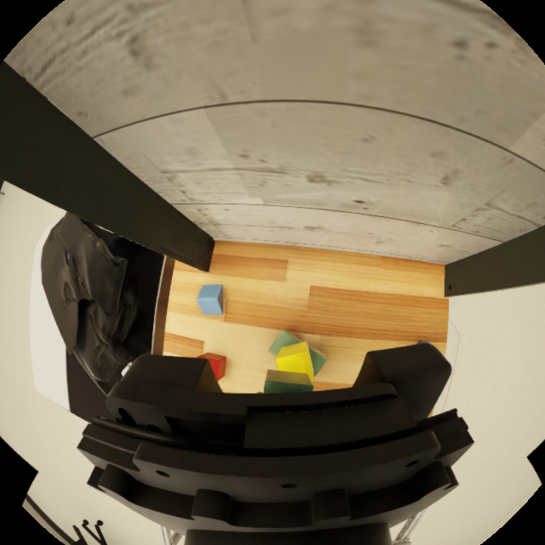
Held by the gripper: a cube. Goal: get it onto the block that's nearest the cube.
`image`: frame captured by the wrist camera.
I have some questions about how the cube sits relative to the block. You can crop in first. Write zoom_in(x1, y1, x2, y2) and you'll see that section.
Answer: zoom_in(250, 330, 350, 430)
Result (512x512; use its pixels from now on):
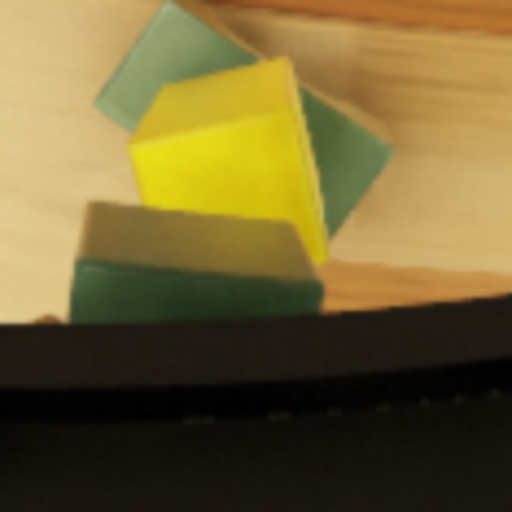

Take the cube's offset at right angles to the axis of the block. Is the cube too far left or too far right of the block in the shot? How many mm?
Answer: Left, 3.9 mm

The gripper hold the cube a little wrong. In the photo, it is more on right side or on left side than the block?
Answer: Left side

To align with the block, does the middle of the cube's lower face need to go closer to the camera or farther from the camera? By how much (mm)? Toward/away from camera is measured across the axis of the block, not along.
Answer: Closer, 6.6 mm

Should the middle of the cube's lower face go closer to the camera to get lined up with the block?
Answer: Yes

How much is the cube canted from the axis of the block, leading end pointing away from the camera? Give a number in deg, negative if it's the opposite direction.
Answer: 1

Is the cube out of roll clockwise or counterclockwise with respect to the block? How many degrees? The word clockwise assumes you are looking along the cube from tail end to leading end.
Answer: Clockwise, 21°

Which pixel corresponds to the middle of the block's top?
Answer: (227, 204)

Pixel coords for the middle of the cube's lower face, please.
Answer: (178, 306)

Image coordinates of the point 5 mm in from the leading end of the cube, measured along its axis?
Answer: (179, 318)

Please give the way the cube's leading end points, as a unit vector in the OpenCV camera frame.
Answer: [0.02, 0.16, 0.99]

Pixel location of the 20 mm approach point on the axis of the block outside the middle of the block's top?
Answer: (221, 237)

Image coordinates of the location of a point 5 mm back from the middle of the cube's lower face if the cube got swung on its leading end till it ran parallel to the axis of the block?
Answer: (175, 318)

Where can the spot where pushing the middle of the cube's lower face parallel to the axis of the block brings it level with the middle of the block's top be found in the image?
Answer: (196, 236)

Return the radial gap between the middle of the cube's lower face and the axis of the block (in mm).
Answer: 7.7 mm
